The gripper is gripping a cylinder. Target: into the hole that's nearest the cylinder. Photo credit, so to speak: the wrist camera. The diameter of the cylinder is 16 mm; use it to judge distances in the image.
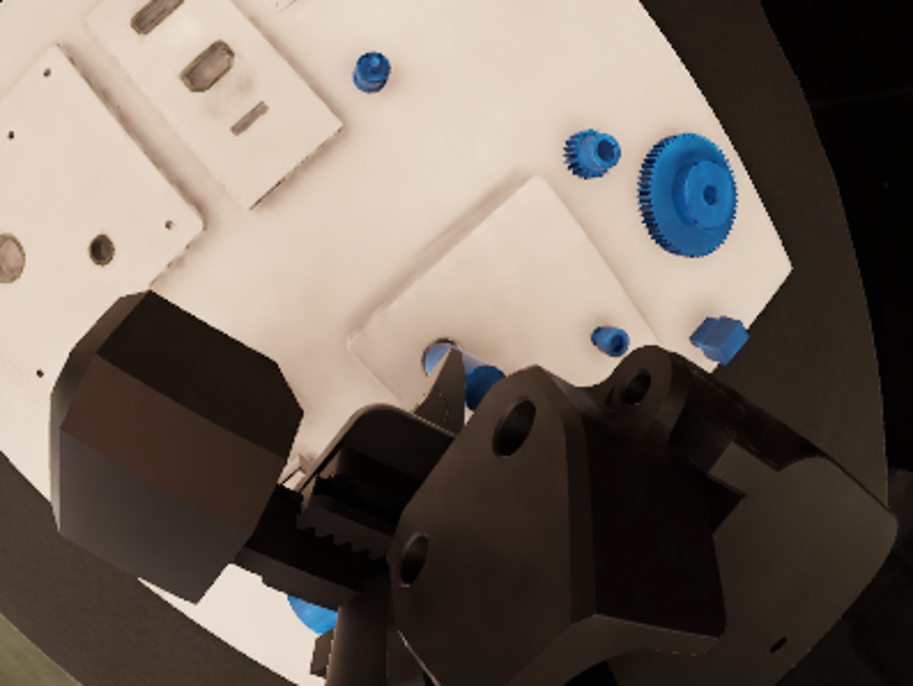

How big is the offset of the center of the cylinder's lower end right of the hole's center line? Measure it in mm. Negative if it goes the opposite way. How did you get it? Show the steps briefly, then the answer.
Leading end at [443, 362], hole at [442, 359]
Gap along the axis ≈ 1.4 mm
Pushed straight in, it lands at [442, 361]
Its miss has a component of 0.5 px left
Scale that way ≈ 2.4 px/mm
Offset = 0.5 / 2.4 = 0.2 mm
So: -0.2
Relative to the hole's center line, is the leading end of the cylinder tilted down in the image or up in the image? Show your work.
Leading end at [443, 362]
30 mm back along its center line: [466, 377]
If it were straight, that would be at [463, 384]
The difference has a component of 6.5 px up in the image
At about 2.73 px/mm, that's 6.5 / 2.73 = 2.4 mm
Its tail end leans asin(2.4 / 30) = 5° that way, so its leading end points down in the image
So: Down
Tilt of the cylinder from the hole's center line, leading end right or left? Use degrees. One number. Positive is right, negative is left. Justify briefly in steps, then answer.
Leading end at [443, 362]
30 mm back along its center line: [466, 377]
If it were straight, that would be at [463, 384]
The difference has a component of 2.9 px right
At about 2.77 px/mm, that's 2.9 / 2.77 = 1.0 mm
Its tail end leans asin(1.0 / 30) = 2° that way, so its leading end points left
So: -2
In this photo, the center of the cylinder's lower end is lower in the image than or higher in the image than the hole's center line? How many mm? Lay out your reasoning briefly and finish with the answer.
Leading end at [443, 362], hole at [442, 359]
Gap along the axis ≈ 1.4 mm
Pushed straight in, it lands at [442, 361]
Its miss has a component of 1.4 px down in the image
Scale that way ≈ 2.38 px/mm
Offset = 1.4 / 2.38 = 0.6 mm
So: 0.6 mm lower
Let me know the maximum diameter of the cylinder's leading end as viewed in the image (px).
40
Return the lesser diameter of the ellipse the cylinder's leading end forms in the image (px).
37
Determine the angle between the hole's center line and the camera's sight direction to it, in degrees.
20
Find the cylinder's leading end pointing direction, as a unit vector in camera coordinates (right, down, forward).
[-0.24, -0.07, 0.97]
